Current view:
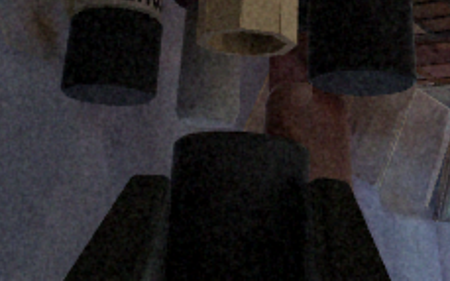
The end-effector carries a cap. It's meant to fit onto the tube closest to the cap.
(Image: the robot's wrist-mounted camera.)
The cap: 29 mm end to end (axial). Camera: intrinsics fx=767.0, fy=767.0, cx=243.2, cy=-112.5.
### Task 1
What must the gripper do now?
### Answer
Shift the cap 3.6 mm toward the camera. Then slide it straight on.
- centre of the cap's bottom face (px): (241, 144)
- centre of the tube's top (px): (246, 44)
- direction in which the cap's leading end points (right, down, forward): [0.06, -0.87, 0.48]
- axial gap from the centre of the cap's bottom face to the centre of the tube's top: 13.0 mm
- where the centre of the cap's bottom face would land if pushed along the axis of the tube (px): (245, 51)
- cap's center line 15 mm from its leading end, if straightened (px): (236, 266)
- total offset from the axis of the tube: 3.6 mm
